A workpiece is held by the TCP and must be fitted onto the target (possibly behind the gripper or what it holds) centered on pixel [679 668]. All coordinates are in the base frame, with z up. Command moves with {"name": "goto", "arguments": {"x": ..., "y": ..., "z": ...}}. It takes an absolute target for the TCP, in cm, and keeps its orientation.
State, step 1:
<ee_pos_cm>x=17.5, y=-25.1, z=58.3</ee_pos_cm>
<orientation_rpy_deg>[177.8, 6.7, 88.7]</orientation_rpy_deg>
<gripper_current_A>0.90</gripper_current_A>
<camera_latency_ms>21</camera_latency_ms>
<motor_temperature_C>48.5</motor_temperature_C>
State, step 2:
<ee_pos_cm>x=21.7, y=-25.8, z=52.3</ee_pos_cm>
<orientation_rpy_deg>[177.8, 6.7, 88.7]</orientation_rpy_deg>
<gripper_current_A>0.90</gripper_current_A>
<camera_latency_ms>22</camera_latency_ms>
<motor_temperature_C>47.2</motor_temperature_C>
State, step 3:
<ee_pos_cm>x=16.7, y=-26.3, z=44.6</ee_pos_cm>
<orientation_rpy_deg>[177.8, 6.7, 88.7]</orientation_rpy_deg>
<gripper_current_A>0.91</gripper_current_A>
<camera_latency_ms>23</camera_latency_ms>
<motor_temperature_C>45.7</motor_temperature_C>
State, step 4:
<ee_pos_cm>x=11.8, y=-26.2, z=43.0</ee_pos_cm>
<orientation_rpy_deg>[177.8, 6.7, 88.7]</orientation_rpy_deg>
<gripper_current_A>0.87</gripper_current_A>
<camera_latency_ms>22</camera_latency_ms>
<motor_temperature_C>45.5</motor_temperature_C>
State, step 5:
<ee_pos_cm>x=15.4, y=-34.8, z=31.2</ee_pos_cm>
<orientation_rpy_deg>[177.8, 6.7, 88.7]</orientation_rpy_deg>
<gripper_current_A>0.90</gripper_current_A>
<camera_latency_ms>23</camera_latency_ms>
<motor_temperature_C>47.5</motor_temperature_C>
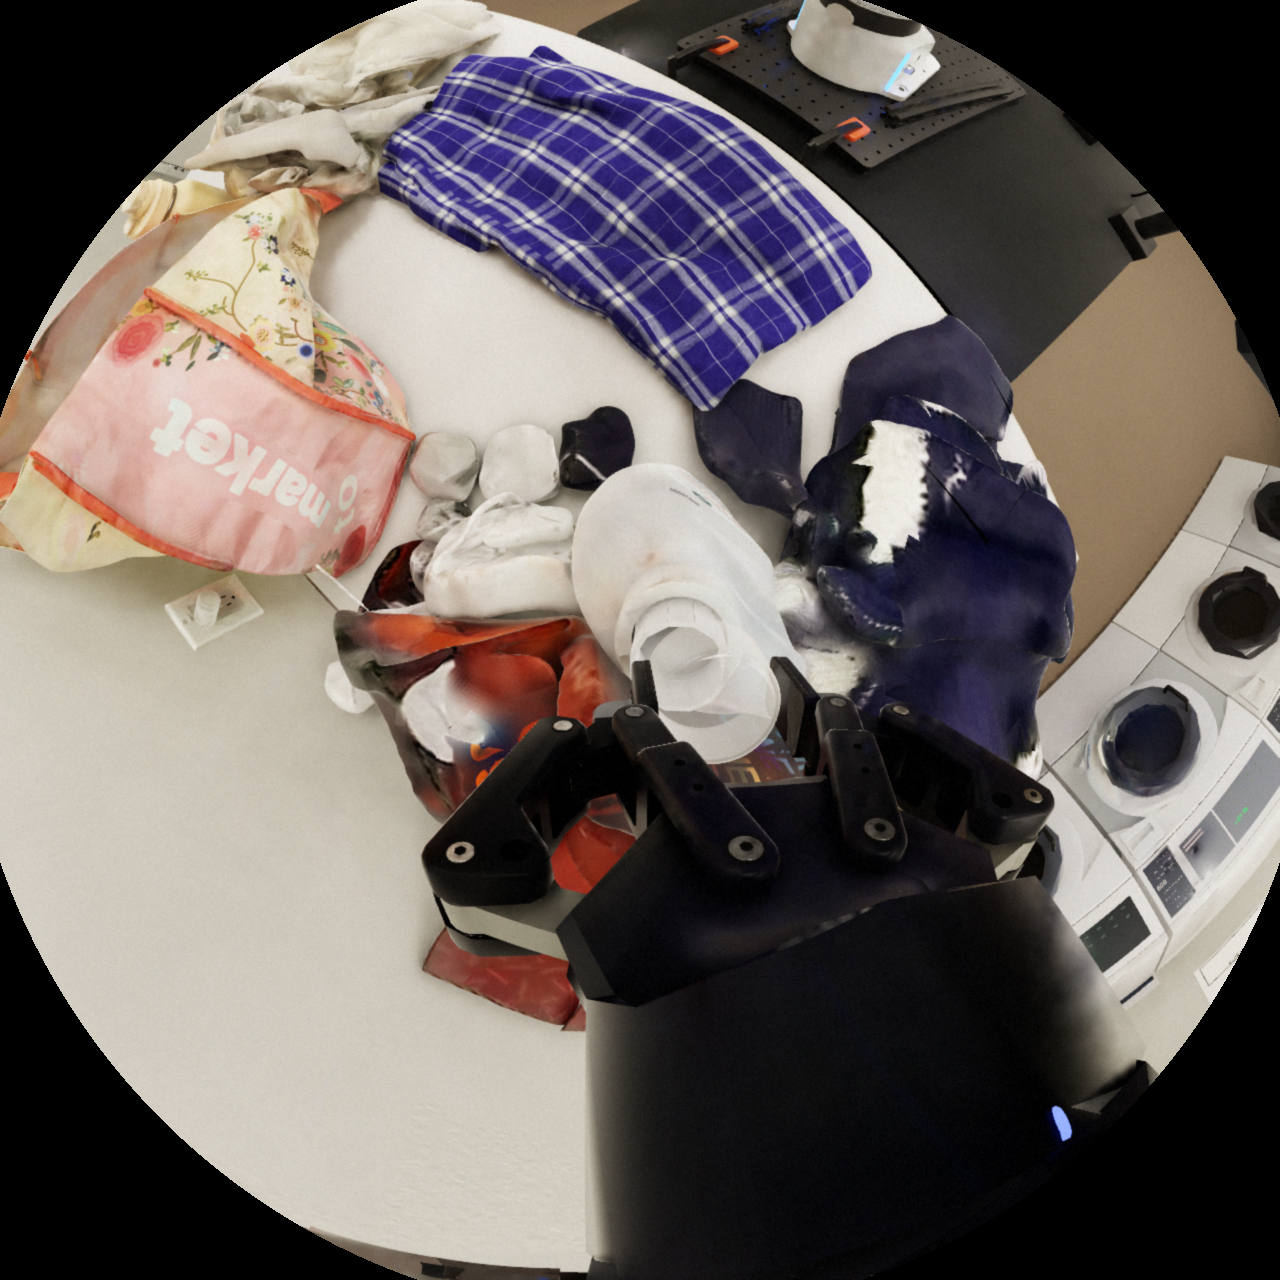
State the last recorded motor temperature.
47.5 C
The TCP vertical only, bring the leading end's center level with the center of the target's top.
{"name": "goto", "arguments": {"x": 15.4, "y": -34.8, "z": 30.4}}
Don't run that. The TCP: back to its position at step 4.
{"name": "goto", "arguments": {"x": 11.8, "y": -26.2, "z": 43.0}}
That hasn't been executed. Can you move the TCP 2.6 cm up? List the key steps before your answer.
Now at x=15.4, y=-34.8, z=31.2
Move by x=0.0, y=0.0, z=2.6
x: 15.4 + 0.0 = 15.4
y: -34.8 + 0.0 = -34.8
z: 31.2 + 2.6 = 33.8
Answer: {"name": "goto", "arguments": {"x": 15.4, "y": -34.8, "z": 33.8}}
